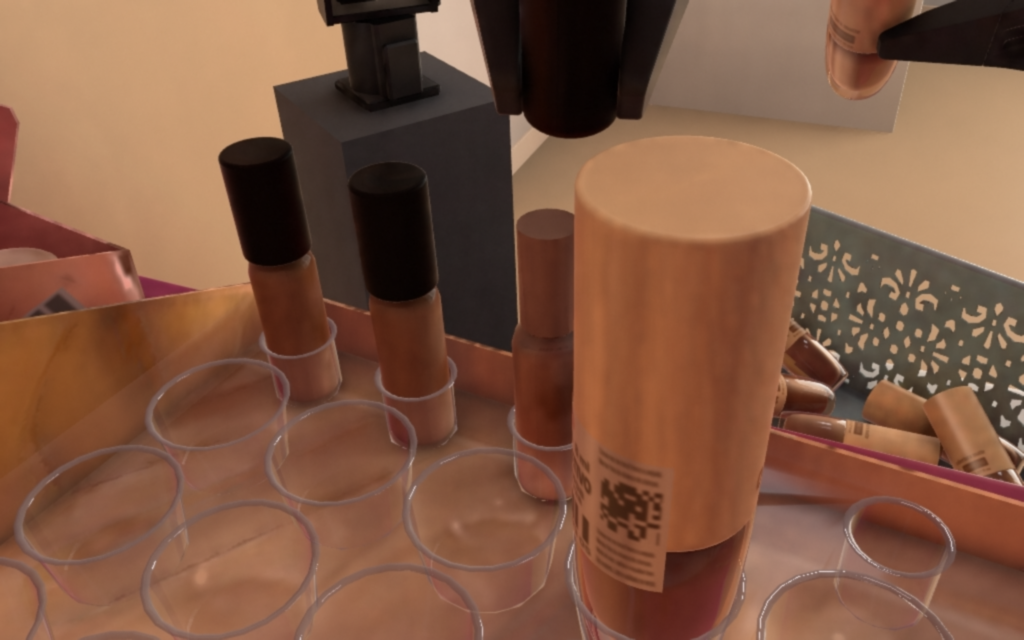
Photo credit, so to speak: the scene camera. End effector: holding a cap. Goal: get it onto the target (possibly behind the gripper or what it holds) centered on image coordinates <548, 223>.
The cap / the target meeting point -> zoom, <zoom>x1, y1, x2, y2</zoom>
<zoom>300, 0, 720, 420</zoom>
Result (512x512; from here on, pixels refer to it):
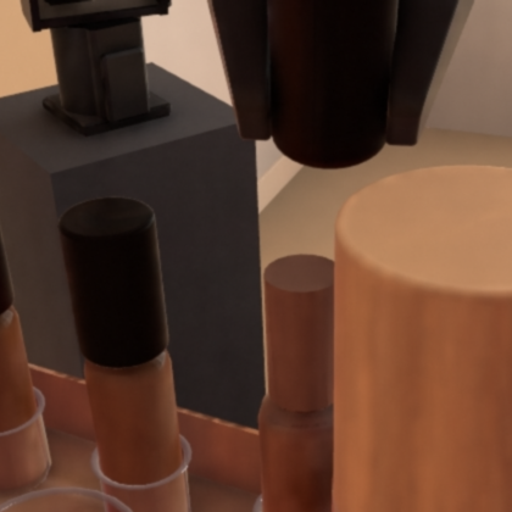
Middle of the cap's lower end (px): [329, 134]
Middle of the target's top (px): [302, 272]

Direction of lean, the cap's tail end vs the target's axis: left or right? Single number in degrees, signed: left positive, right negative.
-1

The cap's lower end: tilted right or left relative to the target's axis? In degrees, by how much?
Left, 1°
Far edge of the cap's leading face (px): [329, 100]
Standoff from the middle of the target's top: 22 mm
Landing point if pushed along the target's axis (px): [329, 287]

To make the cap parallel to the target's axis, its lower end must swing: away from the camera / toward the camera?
Toward

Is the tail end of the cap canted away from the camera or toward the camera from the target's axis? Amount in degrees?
Toward, 15°
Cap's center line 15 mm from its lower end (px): [332, 26]

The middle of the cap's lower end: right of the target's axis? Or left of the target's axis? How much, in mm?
Right, 4 mm

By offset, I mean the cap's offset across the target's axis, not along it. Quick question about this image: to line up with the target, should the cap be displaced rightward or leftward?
It should be displaced leftward.

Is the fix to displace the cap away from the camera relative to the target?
Yes
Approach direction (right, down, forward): [0.04, 0.82, 0.58]
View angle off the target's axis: 61°
